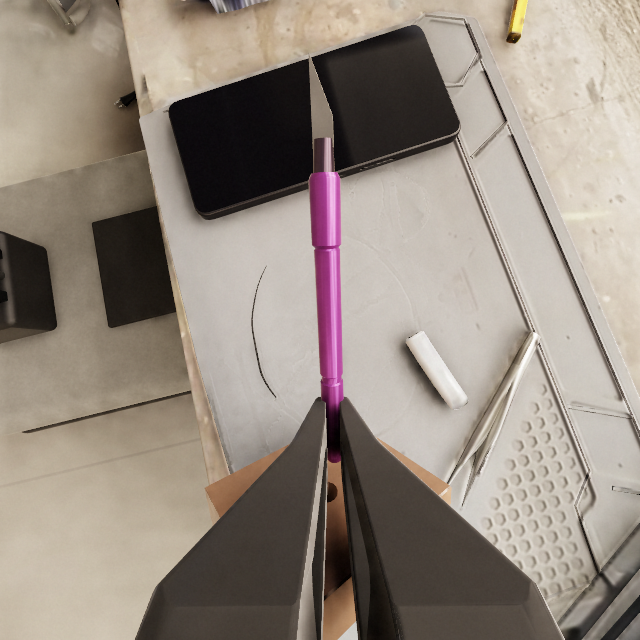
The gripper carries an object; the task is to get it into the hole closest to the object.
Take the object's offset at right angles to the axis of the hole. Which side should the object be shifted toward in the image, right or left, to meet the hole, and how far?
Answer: Left, 4.5 mm
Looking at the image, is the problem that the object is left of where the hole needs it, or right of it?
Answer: It's right of it.
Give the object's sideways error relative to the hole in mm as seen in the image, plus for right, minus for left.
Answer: +4.5 mm
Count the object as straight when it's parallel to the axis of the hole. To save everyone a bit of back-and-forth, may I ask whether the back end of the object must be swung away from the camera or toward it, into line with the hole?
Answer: Away
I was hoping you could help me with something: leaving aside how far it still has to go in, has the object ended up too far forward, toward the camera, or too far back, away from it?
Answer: back
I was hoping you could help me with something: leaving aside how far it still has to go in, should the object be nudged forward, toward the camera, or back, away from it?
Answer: forward
